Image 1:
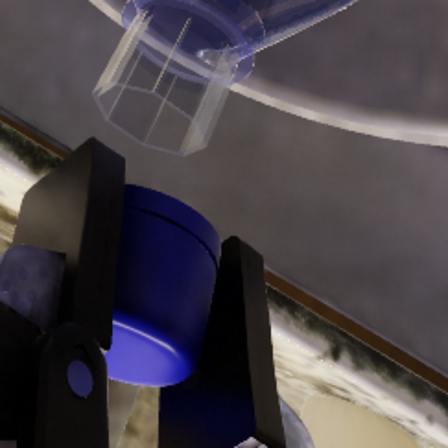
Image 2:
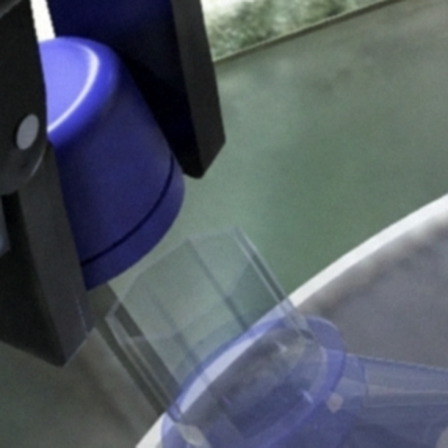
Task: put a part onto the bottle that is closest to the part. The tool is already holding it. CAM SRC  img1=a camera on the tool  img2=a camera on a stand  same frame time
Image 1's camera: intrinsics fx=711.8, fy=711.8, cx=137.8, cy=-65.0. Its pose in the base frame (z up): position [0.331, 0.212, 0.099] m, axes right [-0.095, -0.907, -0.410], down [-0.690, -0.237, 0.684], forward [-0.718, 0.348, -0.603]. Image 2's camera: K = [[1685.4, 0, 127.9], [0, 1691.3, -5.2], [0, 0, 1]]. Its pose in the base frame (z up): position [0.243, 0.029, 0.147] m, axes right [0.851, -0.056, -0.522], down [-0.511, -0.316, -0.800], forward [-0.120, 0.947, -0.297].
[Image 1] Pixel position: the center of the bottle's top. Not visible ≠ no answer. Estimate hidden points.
(148, 120)
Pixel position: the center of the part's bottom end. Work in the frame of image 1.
(140, 229)
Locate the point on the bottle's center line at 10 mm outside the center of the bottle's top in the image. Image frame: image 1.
(128, 162)
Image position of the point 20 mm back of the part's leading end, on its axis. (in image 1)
(111, 337)
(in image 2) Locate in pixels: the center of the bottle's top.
(179, 283)
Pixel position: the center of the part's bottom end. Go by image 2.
(81, 219)
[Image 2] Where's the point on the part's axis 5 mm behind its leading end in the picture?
(67, 193)
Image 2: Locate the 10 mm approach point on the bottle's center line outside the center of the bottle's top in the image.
(145, 232)
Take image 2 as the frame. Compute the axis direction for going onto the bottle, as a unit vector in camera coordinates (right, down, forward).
[0.52, 0.80, 0.30]
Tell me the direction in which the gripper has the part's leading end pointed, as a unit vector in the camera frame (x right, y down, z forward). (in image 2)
[0.39, 0.79, 0.47]
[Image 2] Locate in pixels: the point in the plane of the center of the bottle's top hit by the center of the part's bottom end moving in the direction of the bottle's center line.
(153, 323)
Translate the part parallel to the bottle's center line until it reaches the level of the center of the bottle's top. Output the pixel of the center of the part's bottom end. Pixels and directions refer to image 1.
(178, 142)
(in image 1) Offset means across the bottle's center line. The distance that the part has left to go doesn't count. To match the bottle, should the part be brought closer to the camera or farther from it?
Closer
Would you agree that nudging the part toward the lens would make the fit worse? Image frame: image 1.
No
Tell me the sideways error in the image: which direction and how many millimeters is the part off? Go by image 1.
Right, 7.7 mm
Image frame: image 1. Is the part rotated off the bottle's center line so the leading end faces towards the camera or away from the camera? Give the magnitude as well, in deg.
Away, 10 deg
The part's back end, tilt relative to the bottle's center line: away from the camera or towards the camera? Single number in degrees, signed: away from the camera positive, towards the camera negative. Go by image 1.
-10
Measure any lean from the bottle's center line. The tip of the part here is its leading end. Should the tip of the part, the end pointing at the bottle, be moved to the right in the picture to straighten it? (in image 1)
Yes
